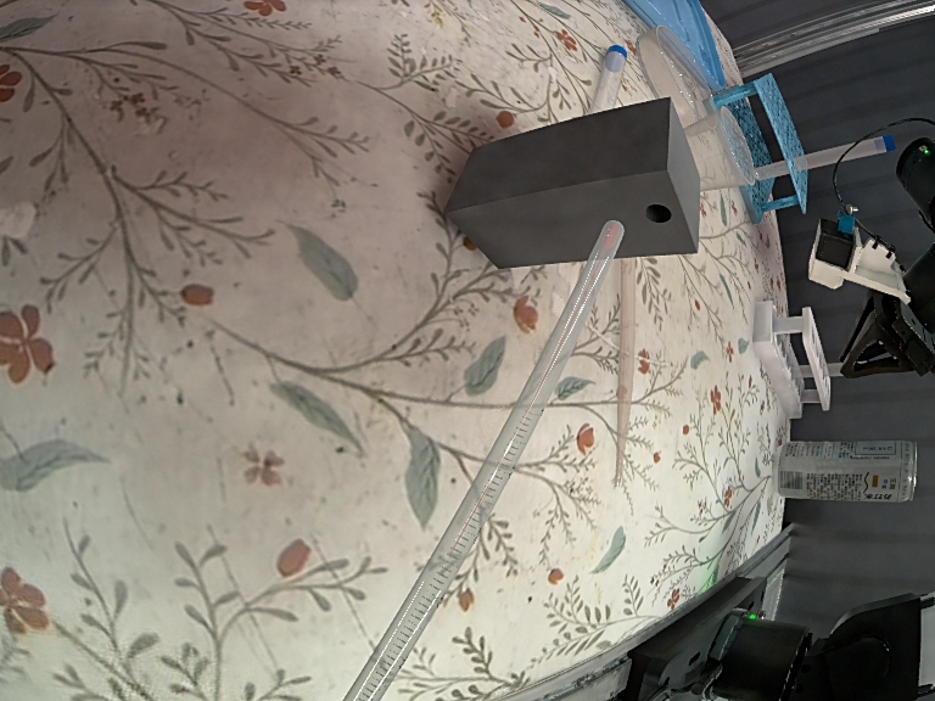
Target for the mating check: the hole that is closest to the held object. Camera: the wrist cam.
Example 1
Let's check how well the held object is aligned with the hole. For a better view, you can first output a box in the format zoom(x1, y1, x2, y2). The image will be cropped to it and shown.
zoom(490, 150, 690, 350)
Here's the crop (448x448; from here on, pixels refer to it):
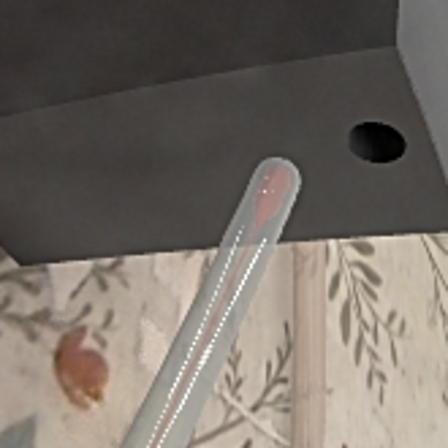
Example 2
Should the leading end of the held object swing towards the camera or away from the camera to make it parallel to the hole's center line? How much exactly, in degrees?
towards, 10°
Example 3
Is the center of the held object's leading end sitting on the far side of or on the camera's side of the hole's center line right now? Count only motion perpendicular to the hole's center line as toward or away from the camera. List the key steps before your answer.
Leading end at [283, 166], hole at [376, 143]
Gap along the axis ≈ 3.3 mm
Pushed straight in, it lands at [287, 145]
Its miss has a component of 18.3 px away from the camera
Scale that way ≈ 5.79 px/mm
Offset = 18.3 / 5.79 = 3.2 mm
Answer: far side
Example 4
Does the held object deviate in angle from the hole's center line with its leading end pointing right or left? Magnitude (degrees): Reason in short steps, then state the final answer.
Leading end at [283, 166]
30 mm back along its center line: [194, 361]
If it were straight, that would be at [235, 401]
The difference has a component of 44.5 px left
At about 10.31 px/mm, that's 44.5 / 10.31 = 4.3 mm
Its rear end leans asin(4.3 / 30) = 8° that way, so its leading end points right
Answer: right, 8°
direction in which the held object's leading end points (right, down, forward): [0.48, -0.78, 0.41]
